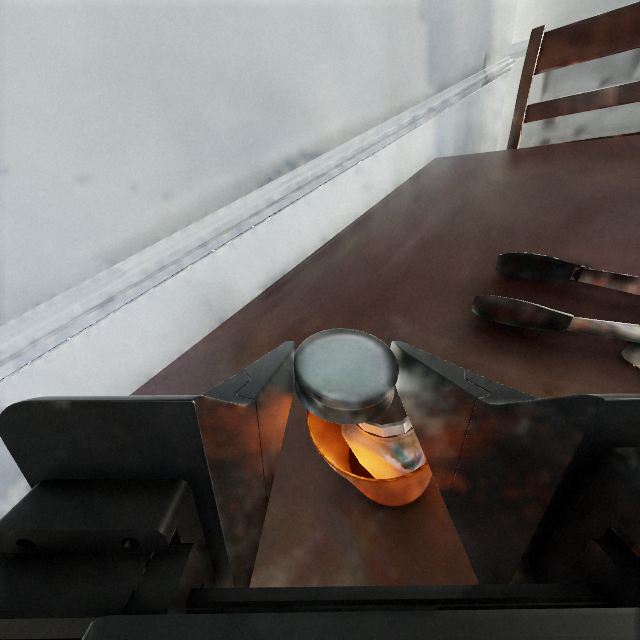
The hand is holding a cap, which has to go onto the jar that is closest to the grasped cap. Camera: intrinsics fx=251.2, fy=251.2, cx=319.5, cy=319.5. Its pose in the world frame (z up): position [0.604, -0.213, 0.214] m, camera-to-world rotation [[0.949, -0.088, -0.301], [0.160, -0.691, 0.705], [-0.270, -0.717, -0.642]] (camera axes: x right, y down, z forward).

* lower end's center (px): (343, 380)
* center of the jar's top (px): (381, 390)
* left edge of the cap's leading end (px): (293, 383)
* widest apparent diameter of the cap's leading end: 101 px
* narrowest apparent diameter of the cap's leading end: 76 px
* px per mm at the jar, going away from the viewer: 1.9
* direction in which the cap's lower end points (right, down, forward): [-0.01, 0.83, 0.56]
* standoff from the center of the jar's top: 17.9 mm
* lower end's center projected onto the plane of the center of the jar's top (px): (351, 401)
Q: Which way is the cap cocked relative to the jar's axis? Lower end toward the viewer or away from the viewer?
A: toward
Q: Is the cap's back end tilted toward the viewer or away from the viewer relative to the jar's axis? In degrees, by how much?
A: away, 6.0°
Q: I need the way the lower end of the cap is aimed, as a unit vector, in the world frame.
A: [-0.26, -0.18, -0.95]
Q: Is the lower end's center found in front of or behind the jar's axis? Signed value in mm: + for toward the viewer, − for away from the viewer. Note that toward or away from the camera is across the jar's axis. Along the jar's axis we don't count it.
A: 1.9
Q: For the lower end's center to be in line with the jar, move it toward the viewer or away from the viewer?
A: away
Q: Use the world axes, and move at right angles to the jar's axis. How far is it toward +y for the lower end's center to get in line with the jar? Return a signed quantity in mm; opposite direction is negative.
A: 6.0
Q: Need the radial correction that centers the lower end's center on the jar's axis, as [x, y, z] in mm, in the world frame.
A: [14.1, 6.0, 0.0]
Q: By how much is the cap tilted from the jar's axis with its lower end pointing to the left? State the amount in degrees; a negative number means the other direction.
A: 17.2
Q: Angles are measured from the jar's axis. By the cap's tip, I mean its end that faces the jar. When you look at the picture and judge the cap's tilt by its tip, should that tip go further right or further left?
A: The tip should go further right.
